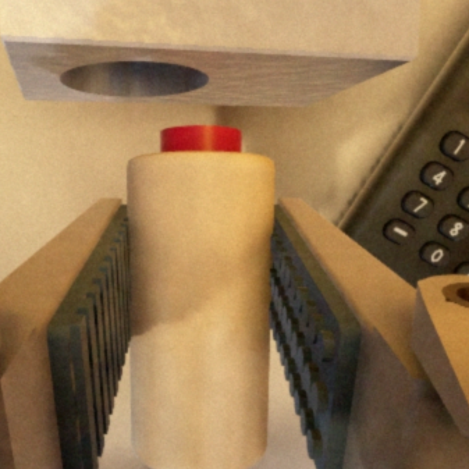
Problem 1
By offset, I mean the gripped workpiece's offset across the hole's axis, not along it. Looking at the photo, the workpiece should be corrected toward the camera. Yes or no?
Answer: No

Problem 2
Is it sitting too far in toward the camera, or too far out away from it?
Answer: Too far in toward the camera

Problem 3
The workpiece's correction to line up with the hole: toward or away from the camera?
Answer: Away

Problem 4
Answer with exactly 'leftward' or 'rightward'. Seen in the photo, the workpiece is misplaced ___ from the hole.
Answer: rightward
